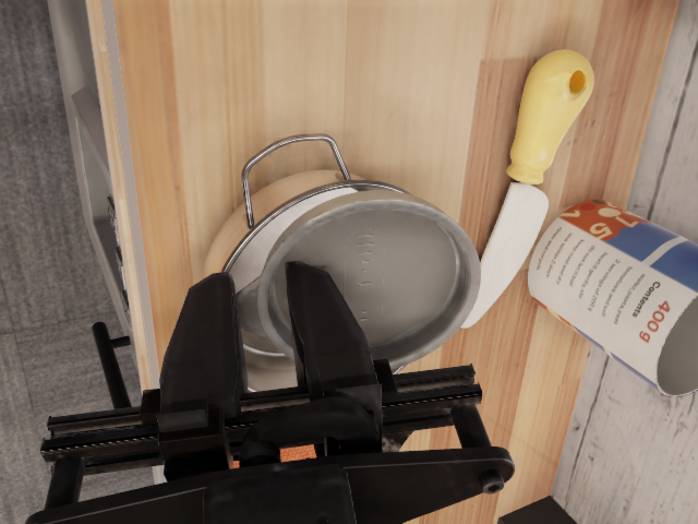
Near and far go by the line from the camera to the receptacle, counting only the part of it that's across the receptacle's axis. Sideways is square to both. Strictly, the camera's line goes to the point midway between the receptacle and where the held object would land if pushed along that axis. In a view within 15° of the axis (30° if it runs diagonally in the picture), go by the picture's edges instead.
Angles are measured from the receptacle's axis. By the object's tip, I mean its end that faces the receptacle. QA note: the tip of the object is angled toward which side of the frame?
Right
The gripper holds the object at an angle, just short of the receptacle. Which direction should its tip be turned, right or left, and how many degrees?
Left, 19.5 degrees
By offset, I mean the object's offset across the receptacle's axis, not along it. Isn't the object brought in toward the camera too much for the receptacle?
Yes
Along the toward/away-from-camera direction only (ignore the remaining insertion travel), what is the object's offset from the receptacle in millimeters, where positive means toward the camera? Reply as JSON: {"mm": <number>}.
{"mm": 31.7}
